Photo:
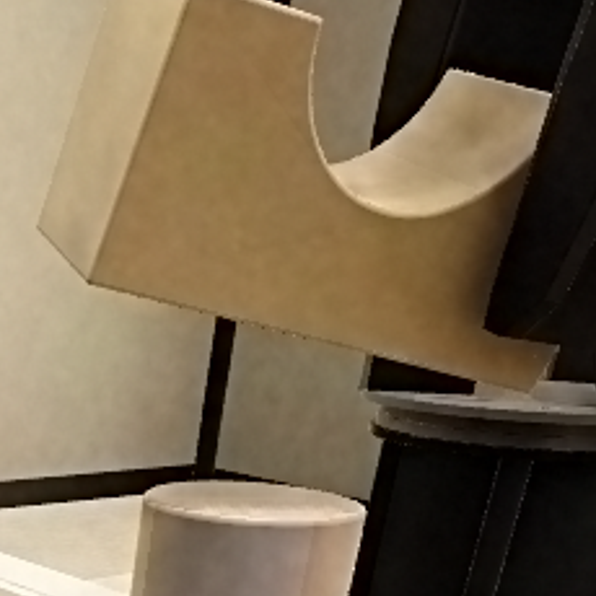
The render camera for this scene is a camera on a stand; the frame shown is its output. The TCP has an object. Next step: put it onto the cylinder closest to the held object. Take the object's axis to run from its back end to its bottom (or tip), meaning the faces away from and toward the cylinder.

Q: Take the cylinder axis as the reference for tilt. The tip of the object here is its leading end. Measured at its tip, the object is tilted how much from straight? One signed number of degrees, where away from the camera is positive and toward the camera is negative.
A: +7°

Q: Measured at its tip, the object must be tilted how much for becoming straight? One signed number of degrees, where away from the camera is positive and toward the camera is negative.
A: -7°

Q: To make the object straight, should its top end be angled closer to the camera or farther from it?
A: It should be angled farther from the camera.

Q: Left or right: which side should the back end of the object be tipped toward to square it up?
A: Left

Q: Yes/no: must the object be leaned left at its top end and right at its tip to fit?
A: yes

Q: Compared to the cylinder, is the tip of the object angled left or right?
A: Left.

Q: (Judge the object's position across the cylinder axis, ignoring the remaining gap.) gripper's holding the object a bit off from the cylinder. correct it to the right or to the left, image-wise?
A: to the right
